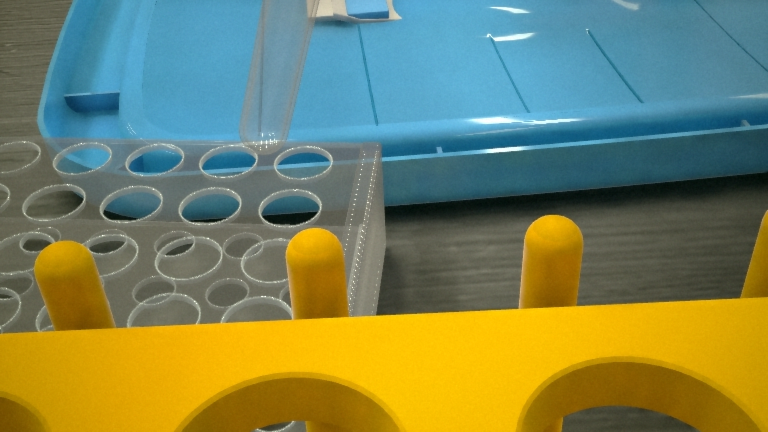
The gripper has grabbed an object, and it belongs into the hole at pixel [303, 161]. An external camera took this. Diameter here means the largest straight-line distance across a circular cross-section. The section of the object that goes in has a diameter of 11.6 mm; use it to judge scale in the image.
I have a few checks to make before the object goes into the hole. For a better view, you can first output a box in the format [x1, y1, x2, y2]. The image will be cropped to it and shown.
[160, 0, 440, 280]
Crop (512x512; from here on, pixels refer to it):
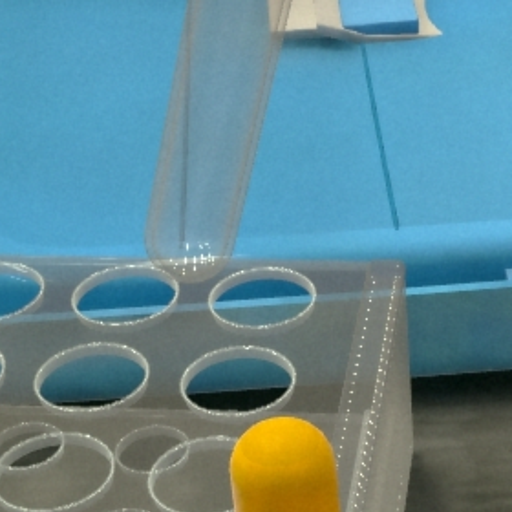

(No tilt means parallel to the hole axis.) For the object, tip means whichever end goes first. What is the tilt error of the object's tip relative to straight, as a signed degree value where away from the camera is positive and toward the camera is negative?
+3°

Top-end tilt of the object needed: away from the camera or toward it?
The top end needs tilting 3° away from the camera.

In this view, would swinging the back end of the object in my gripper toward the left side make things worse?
No

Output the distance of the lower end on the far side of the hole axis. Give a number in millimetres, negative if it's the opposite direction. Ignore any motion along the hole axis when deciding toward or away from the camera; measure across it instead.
-1.5

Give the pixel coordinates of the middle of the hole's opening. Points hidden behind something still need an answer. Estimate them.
(262, 296)

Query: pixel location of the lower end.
(181, 274)

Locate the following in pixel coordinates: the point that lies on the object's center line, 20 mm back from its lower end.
(209, 144)

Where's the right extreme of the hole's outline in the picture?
(312, 289)

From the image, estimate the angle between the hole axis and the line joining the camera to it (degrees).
56°

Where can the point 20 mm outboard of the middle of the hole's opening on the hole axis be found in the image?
(247, 165)

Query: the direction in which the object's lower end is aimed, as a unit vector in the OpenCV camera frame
[-0.25, 0.77, 0.59]

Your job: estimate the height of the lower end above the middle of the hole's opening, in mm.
5.9 mm

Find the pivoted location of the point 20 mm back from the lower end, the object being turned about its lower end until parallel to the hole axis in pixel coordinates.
(161, 139)

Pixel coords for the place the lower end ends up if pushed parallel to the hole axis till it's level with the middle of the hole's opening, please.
(187, 311)
